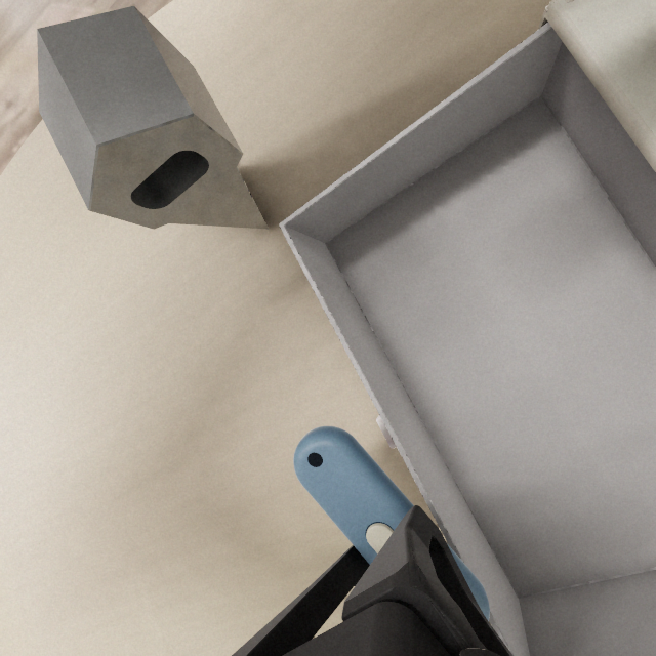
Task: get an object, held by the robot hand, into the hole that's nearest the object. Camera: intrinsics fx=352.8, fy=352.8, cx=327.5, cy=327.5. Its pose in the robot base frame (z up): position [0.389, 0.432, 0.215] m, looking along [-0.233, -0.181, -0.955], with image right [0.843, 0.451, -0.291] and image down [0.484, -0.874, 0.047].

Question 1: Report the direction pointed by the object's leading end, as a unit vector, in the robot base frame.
[-0.93, 0.35, 0.13]
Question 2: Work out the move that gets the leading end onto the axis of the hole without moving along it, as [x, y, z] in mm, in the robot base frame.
[3.2, 5.3, 12.0]
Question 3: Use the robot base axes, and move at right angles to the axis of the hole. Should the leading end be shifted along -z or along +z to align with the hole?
+z
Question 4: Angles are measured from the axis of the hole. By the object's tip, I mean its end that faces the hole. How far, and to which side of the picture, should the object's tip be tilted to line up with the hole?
12° to the right
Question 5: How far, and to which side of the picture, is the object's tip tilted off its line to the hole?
12° to the left
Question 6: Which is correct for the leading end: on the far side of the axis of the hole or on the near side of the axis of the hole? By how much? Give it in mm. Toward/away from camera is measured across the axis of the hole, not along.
far side, 13.6 mm
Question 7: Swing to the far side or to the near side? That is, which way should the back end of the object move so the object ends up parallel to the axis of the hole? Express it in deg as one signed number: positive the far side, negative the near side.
-2
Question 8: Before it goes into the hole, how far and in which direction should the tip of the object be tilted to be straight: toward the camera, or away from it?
2° away from the camera
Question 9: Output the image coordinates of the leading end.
(305, 435)
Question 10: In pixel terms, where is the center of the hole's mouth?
(170, 181)
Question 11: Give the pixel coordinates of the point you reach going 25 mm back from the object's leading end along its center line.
(344, 480)
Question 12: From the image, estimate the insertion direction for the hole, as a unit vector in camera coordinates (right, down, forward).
[-0.49, -0.87, 0.11]
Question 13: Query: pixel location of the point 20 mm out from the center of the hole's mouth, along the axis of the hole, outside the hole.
(191, 221)
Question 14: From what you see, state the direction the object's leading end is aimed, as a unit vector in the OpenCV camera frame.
[-0.66, -0.75, 0.03]
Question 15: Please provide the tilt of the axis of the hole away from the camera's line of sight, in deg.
54°
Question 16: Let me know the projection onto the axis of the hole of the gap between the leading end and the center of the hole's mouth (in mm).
121.2 mm
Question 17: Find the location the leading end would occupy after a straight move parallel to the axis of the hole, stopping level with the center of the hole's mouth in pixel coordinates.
(179, 199)
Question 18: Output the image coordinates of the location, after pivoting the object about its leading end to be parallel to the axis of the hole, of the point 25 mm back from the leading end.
(334, 488)
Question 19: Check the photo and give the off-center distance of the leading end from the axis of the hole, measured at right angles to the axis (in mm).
13.6 mm
